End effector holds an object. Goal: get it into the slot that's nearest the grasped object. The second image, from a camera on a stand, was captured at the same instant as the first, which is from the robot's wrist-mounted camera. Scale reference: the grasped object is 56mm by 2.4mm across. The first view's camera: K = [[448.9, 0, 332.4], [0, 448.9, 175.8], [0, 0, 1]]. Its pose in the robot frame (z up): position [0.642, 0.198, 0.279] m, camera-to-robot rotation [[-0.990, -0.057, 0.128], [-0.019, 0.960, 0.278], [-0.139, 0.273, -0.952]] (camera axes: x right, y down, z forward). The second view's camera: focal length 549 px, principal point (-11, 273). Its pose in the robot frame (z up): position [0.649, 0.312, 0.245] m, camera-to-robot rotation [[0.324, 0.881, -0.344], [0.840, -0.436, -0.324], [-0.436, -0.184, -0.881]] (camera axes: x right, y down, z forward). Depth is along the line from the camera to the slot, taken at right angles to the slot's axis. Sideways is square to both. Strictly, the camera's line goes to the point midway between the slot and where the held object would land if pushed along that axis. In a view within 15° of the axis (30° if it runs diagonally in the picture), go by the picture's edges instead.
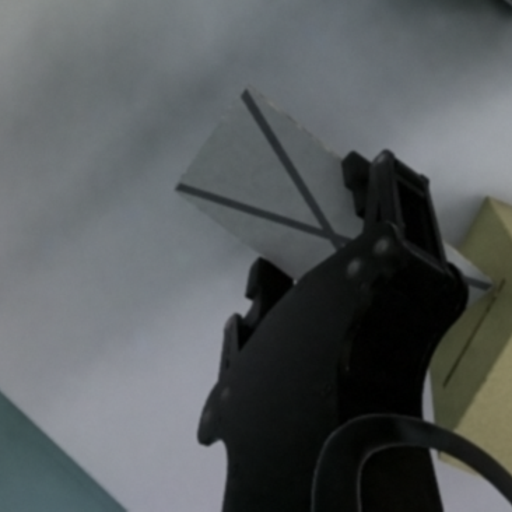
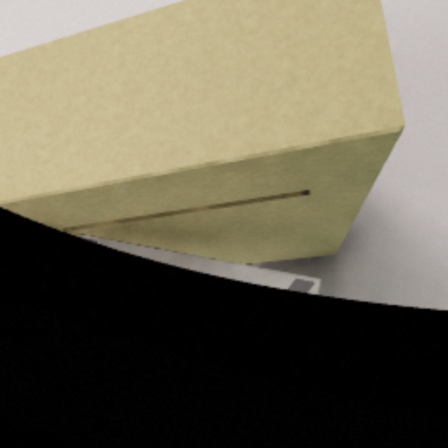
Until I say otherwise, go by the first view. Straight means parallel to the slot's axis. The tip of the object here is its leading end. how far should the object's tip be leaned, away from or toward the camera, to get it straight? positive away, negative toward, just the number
-12°

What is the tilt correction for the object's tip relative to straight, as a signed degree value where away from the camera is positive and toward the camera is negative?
-12°

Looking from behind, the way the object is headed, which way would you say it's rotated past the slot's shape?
Clockwise.

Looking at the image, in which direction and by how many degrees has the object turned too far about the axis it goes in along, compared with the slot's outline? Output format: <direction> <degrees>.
clockwise 5

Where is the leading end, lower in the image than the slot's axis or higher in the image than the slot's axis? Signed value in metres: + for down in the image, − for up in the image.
-0.001

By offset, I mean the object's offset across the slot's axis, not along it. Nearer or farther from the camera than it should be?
farther

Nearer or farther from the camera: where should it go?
nearer

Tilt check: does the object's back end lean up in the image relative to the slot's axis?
yes

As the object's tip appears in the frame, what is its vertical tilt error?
Tip tilted down
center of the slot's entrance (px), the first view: (472, 335)
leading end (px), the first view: (447, 323)
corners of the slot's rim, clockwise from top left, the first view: (503, 277), (506, 281), (443, 389), (442, 383)
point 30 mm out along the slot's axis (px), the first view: (405, 307)
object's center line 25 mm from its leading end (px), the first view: (403, 289)
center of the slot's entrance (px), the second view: (176, 212)
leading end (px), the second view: (190, 255)
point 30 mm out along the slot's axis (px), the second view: (188, 337)
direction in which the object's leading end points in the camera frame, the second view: [0.28, -0.95, 0.13]
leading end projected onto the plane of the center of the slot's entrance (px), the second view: (186, 216)
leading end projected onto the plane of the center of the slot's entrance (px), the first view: (469, 332)
